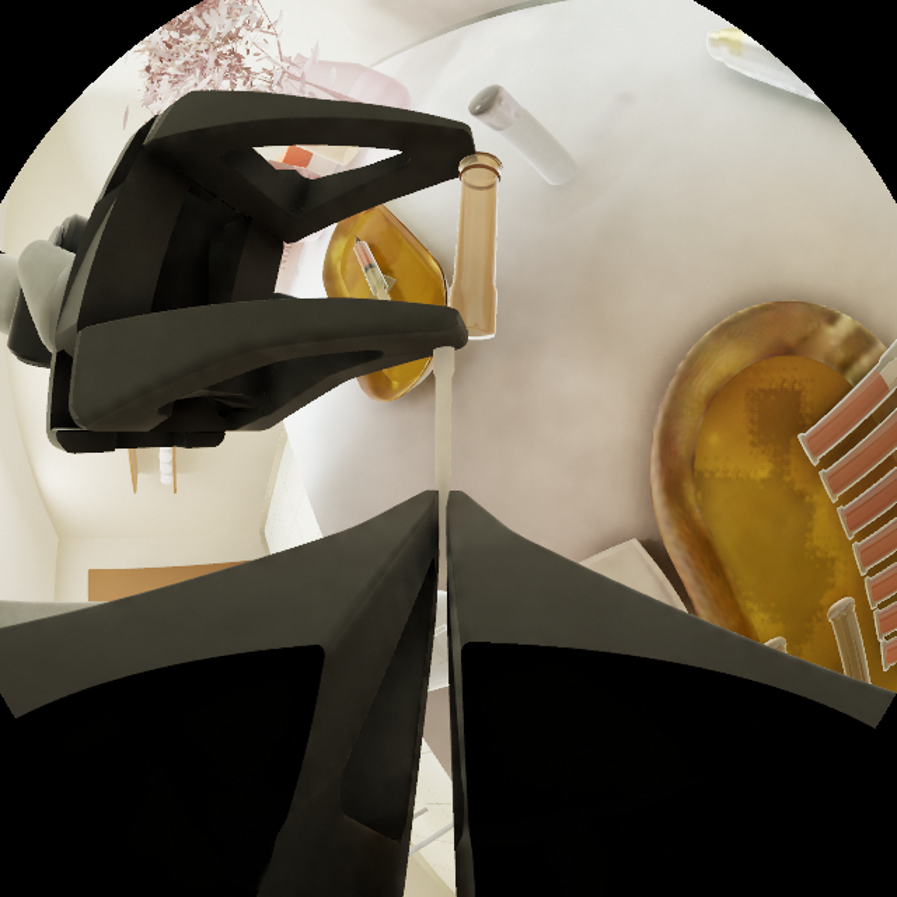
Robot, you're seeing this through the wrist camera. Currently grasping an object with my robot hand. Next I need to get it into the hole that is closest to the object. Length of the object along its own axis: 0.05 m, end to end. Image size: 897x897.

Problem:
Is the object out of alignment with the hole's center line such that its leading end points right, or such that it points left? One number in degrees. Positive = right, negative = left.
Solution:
-1
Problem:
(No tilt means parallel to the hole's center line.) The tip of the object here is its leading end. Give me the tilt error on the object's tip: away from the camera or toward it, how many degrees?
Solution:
Toward the camera, 10°
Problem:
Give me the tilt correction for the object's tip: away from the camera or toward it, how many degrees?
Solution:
Away from the camera, 10°
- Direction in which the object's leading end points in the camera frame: [0.01, -0.97, -0.25]
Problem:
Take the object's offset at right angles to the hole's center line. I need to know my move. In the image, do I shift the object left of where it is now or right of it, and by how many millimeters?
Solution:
Right of it, 5.0 mm
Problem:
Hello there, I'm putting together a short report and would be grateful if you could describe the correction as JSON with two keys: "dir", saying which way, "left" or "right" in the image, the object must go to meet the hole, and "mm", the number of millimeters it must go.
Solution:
{"dir": "right", "mm": 5.0}
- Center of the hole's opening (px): [470, 332]
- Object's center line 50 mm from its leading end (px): [442, 575]
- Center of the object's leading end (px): [443, 345]
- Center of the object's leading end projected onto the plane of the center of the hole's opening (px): [444, 331]
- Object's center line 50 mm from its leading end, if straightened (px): [437, 596]
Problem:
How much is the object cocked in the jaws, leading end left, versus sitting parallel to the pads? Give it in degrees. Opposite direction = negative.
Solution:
0
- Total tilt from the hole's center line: 10°
